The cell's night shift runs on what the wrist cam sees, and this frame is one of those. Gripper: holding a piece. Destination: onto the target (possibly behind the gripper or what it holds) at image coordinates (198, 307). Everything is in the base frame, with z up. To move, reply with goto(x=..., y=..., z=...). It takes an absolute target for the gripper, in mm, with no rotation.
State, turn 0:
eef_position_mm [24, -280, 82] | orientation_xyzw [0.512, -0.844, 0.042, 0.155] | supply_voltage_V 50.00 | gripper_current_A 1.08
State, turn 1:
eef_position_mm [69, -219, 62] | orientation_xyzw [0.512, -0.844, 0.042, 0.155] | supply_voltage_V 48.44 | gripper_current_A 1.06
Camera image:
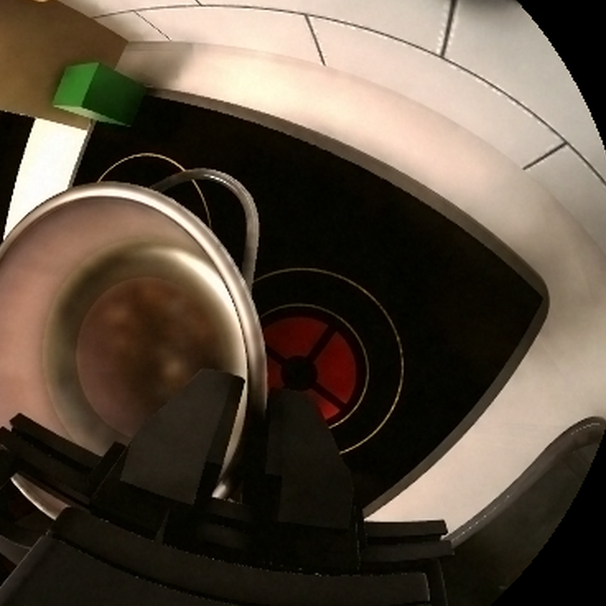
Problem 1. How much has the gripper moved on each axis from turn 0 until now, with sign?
[45, 61, -20]
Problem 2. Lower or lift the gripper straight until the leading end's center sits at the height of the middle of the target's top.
goto(x=69, y=-219, z=35)
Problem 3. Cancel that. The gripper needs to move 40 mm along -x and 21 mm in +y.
goto(x=29, y=-198, z=62)
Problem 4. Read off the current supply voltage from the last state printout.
48.44 V
